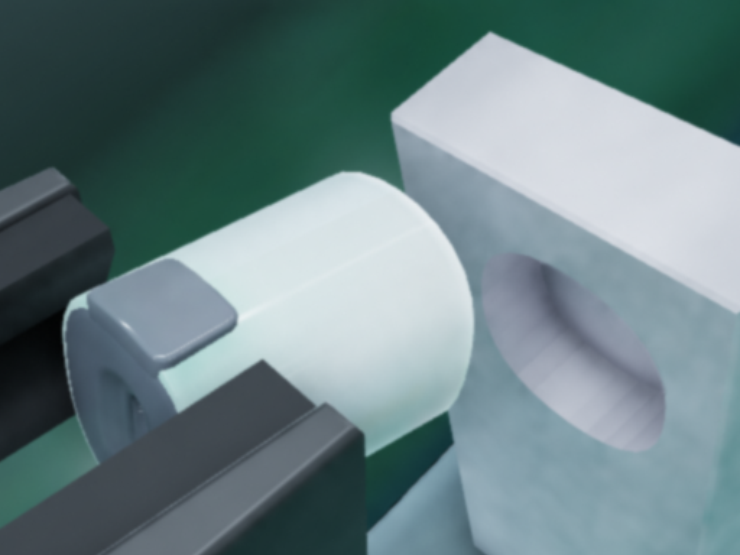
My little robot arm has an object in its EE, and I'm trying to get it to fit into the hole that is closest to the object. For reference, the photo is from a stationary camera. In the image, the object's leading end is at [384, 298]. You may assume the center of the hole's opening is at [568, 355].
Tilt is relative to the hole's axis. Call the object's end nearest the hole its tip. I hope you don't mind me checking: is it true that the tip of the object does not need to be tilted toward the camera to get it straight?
No
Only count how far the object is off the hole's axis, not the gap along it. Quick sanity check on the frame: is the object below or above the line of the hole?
Above
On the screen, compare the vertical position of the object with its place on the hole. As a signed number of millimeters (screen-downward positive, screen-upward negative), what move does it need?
+19.4 mm
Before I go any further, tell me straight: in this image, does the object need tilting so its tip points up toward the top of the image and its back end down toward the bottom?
Yes
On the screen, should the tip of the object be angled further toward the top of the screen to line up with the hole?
Yes
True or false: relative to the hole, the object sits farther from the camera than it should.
False
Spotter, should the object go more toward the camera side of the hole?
No
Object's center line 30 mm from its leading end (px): [169, 411]
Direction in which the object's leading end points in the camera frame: [0.79, -0.43, 0.43]
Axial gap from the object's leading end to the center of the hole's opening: 15.0 mm
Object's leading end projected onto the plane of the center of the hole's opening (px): [475, 219]
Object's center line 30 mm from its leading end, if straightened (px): [187, 468]
